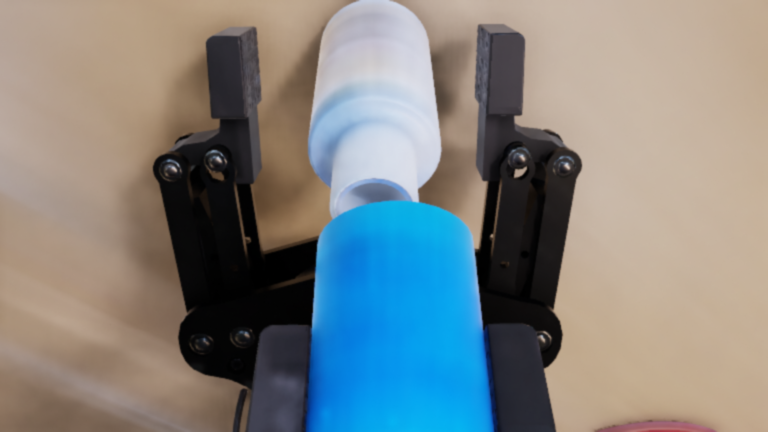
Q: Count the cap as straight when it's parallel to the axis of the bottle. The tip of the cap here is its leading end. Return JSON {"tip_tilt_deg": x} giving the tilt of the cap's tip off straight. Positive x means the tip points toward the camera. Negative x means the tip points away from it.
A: {"tip_tilt_deg": 10}

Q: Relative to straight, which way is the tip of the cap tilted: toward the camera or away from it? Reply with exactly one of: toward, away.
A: toward

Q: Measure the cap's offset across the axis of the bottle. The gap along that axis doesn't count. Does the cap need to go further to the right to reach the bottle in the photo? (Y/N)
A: N

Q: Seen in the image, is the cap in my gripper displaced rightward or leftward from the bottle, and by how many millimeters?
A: Rightward, 4 mm

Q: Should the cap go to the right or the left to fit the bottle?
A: It should go to the left.
